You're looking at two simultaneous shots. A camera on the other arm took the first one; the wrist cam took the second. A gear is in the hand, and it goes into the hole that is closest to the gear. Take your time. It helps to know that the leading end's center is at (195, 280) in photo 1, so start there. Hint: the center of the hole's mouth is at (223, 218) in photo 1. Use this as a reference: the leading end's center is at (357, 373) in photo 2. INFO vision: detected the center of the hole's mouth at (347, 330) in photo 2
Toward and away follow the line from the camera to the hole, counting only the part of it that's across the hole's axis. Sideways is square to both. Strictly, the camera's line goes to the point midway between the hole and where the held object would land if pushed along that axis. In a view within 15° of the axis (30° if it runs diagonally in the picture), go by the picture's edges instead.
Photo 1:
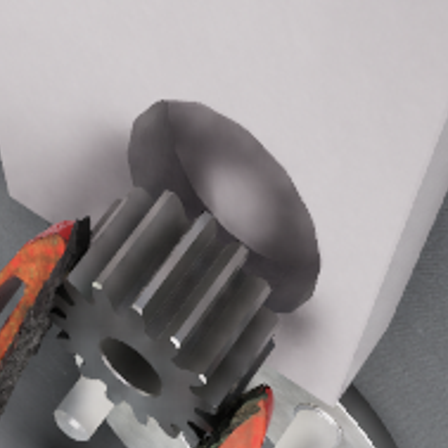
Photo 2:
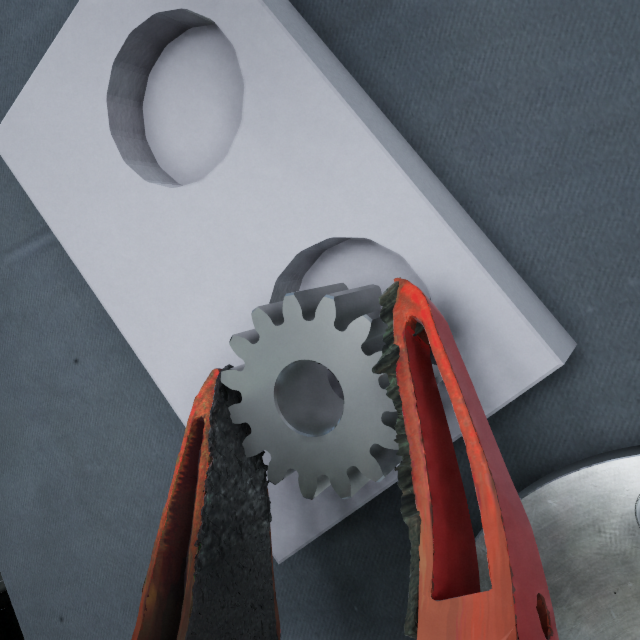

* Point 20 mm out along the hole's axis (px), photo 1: (169, 289)
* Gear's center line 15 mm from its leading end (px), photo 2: (329, 387)
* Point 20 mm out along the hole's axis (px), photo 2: (309, 343)
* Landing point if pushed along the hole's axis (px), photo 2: (370, 366)
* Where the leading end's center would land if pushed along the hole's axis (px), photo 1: (216, 253)
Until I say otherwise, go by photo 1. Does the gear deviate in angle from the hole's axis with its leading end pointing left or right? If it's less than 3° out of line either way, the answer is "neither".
neither
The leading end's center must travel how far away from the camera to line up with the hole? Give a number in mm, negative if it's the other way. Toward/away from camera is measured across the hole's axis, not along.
-10.0
